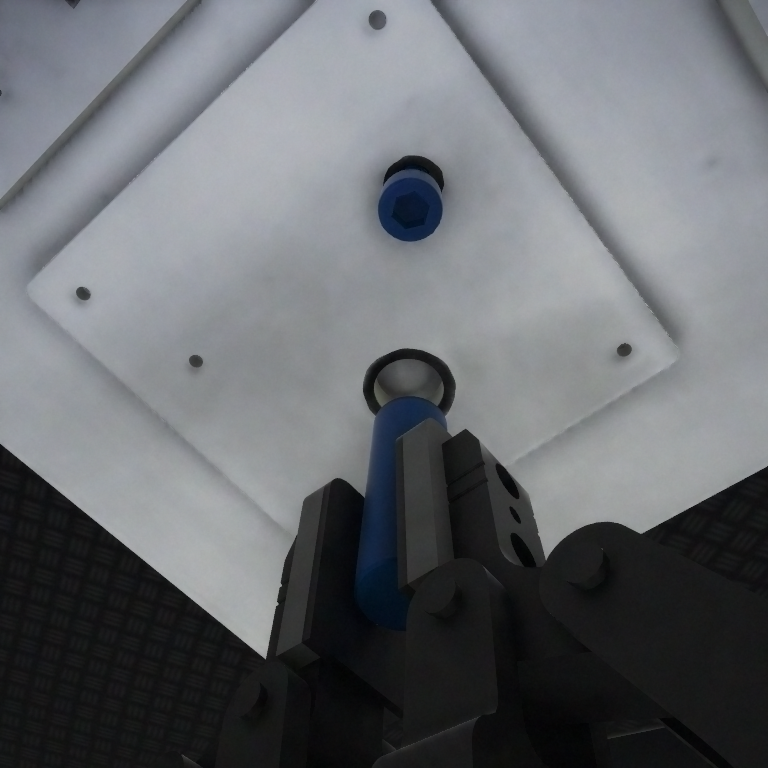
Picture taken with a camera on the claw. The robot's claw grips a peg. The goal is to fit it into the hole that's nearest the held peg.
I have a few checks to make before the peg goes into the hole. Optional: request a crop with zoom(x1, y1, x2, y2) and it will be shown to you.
zoom(300, 250, 510, 460)
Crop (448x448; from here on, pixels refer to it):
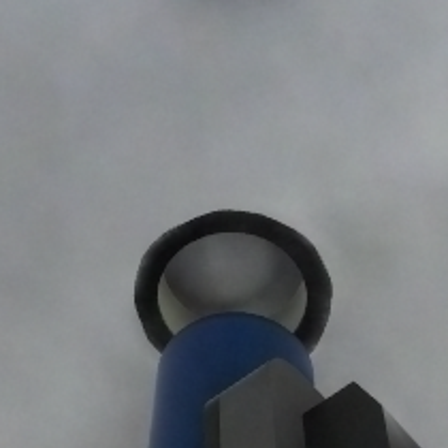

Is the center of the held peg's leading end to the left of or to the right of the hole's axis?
Right

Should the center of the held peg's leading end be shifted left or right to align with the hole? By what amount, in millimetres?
1 mm left

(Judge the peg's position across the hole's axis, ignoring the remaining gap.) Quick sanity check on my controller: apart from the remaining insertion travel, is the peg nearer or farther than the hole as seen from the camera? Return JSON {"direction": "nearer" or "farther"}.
{"direction": "nearer"}

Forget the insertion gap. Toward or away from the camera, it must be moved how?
Away from the camera

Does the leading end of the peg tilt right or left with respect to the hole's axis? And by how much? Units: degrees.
0°

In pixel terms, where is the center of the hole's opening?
[232, 299]

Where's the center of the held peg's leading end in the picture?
[235, 377]

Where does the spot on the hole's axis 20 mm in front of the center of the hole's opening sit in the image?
[228, 392]

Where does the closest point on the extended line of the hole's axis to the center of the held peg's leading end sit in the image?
[227, 418]

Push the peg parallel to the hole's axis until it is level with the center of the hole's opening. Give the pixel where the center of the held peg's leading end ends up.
[239, 261]
